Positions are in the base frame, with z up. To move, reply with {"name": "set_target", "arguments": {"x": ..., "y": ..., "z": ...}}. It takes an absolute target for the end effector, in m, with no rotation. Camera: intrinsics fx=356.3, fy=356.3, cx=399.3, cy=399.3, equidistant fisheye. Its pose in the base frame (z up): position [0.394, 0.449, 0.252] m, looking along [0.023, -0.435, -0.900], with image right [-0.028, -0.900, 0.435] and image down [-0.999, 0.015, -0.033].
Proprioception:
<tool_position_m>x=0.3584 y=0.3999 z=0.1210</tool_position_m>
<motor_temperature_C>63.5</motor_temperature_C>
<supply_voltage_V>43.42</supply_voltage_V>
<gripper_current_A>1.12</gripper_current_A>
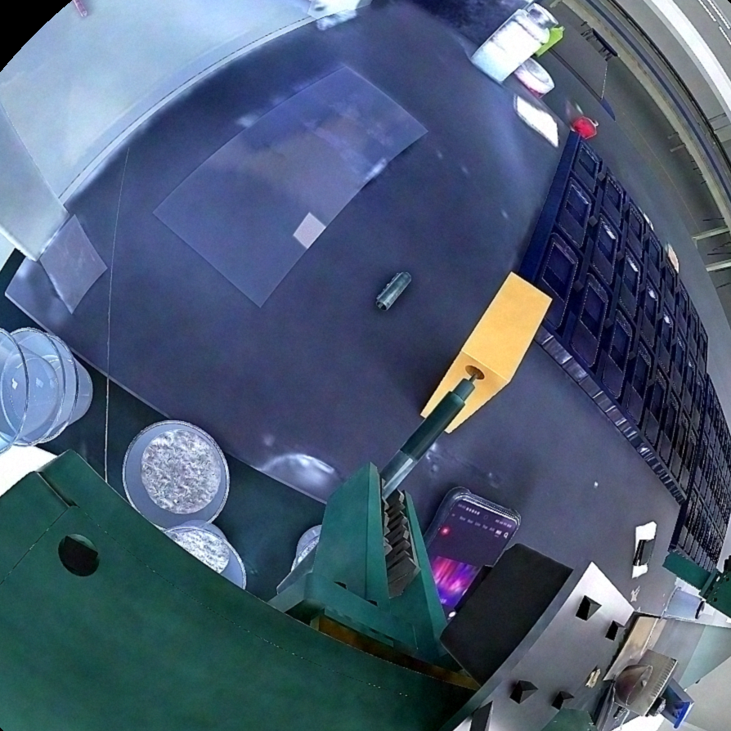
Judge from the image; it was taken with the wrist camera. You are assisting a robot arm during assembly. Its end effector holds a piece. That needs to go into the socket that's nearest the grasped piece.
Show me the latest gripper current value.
1.12 A
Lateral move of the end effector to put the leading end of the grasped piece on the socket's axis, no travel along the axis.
{"name": "set_target", "arguments": {"x": 0.3561, "y": 0.3970, "z": 0.1119}}
